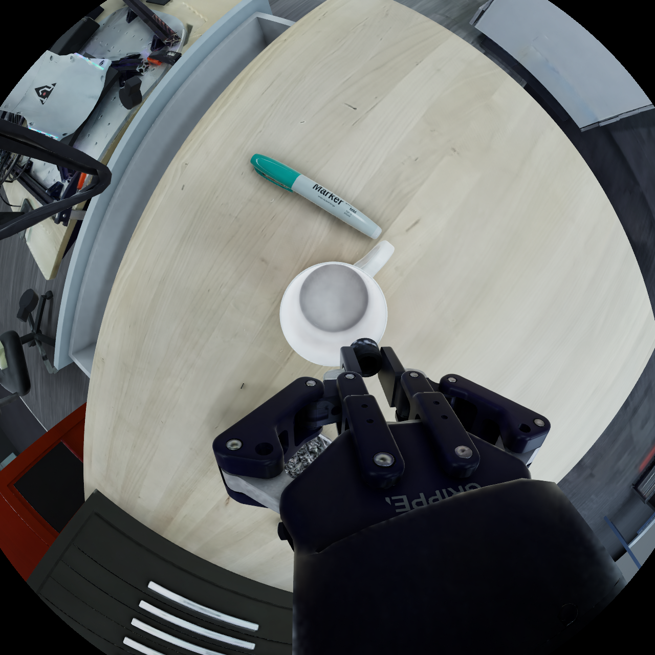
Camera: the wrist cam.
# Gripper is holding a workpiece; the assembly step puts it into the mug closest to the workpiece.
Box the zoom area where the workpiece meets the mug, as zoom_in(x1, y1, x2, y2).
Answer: zoom_in(240, 180, 500, 440)
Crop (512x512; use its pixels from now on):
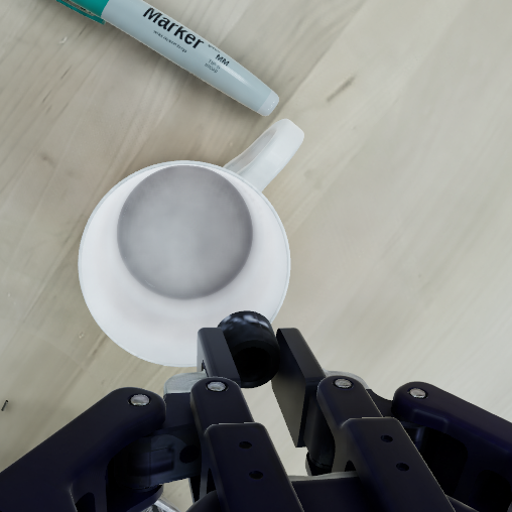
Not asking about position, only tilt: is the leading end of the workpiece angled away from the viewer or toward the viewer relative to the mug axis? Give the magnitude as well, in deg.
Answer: 10 degrees toward
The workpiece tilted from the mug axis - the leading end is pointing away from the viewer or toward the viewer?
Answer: Toward
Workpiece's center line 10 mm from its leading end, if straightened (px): (246, 348)
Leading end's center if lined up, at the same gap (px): (184, 273)
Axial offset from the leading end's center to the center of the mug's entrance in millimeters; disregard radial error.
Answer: Hard to tell from nearly end-on: about 0 to 19 mm. A look from the side would help.
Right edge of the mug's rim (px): (287, 254)
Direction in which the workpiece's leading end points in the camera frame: [-0.03, -0.44, 0.90]
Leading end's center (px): (243, 337)
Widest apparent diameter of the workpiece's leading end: 61 px
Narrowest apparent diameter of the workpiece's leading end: 50 px
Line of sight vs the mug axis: 14 degrees
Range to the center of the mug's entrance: 17.9 cm
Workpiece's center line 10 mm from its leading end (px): (247, 353)
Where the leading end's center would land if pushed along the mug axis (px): (241, 331)
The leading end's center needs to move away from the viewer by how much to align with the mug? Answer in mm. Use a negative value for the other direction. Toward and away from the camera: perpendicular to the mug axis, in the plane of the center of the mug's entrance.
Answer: -24.8
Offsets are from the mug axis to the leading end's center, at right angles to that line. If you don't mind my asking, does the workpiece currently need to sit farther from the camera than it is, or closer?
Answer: closer
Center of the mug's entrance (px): (184, 268)
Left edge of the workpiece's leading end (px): (213, 341)
